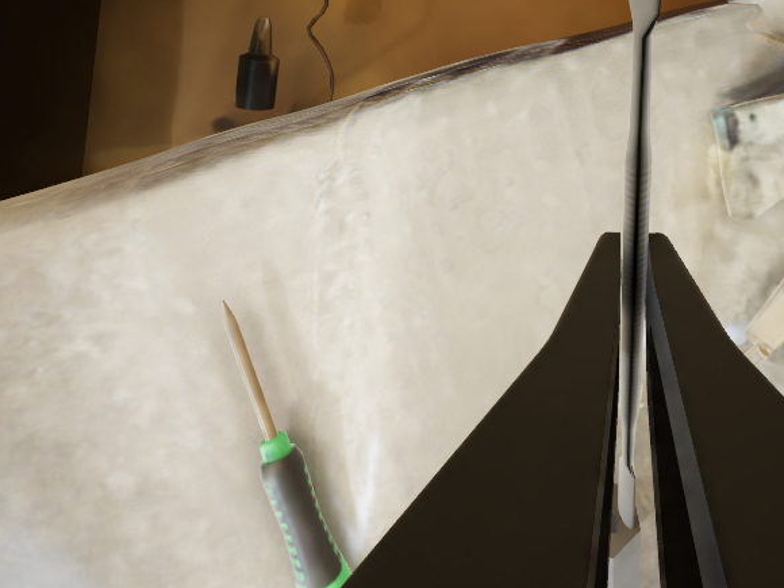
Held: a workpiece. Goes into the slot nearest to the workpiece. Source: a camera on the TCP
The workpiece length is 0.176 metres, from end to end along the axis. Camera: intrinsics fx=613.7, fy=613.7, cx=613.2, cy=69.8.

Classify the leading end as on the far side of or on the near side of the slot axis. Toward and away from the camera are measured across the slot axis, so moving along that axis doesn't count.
Near side
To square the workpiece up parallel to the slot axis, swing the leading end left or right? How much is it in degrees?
Right, 1 degree
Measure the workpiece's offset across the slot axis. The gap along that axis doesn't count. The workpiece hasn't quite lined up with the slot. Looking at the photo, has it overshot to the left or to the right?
It has overshot to the right.
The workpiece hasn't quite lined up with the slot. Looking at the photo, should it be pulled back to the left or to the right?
It should be pulled back to the left.
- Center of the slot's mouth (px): [606, 516]
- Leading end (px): [625, 523]
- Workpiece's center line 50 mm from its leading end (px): [628, 418]
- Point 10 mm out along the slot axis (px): [605, 498]
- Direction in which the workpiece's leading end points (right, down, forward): [0.00, 0.84, 0.54]
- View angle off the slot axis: 22 degrees
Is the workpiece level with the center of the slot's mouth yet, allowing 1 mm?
Yes
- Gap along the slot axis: 0.0005 m
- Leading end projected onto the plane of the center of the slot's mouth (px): [625, 524]
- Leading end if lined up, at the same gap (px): [606, 515]
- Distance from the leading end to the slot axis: 0.0052 m
